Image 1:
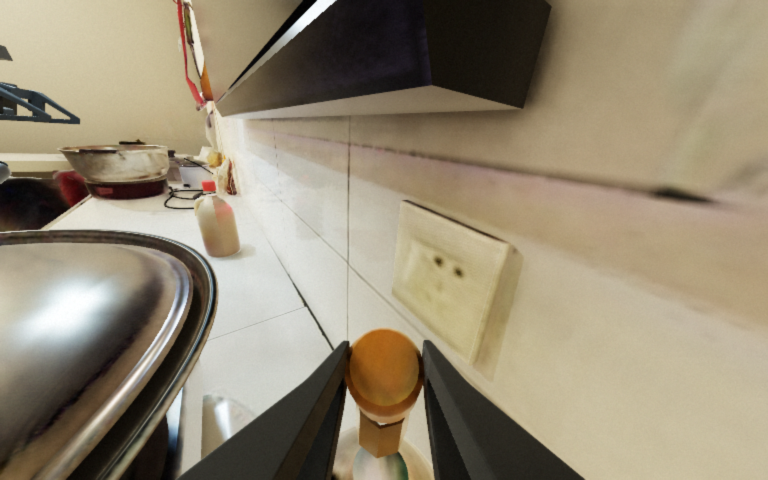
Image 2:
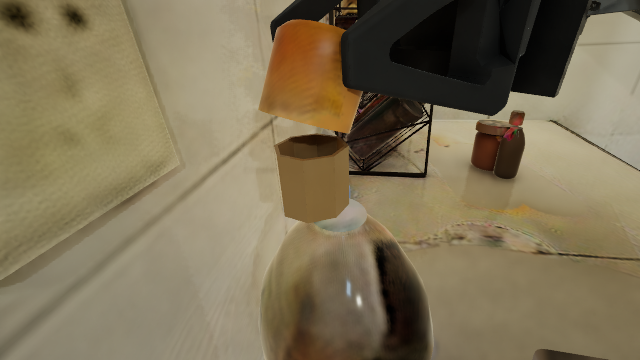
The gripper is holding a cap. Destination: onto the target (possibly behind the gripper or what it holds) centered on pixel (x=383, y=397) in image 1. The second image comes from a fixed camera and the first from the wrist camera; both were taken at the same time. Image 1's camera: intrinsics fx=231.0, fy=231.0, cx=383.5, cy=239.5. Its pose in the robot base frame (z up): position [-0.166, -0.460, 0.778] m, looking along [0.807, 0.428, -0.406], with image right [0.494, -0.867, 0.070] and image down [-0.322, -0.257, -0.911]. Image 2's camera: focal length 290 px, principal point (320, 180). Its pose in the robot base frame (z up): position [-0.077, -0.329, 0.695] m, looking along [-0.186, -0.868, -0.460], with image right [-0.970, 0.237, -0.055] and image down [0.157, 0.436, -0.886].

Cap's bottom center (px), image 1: (385, 381)
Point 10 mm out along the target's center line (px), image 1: (385, 384)
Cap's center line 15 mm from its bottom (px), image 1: (386, 373)
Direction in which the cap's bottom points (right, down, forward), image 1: [-0.03, 0.69, 0.73]
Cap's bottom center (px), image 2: (304, 121)
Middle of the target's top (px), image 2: (310, 145)
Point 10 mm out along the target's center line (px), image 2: (308, 119)
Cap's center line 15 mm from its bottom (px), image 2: (314, 78)
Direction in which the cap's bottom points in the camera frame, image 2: [-0.25, 0.94, 0.22]
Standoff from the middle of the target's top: 9.8 mm
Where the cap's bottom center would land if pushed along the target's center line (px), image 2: (306, 146)
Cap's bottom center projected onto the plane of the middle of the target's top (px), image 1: (384, 393)

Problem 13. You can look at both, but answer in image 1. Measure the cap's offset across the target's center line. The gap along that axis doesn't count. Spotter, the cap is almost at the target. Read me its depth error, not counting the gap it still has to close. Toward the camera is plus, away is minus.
-1.7 mm

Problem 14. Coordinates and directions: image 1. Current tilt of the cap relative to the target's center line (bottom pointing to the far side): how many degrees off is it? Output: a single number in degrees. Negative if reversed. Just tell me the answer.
23

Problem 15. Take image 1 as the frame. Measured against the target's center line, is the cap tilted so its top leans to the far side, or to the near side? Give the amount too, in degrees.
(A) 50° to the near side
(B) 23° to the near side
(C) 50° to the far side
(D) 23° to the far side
B

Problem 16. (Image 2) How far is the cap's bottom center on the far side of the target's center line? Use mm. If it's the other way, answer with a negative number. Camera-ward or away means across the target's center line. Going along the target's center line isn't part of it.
-0.9

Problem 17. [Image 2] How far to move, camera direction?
0.9 mm away from the camera.
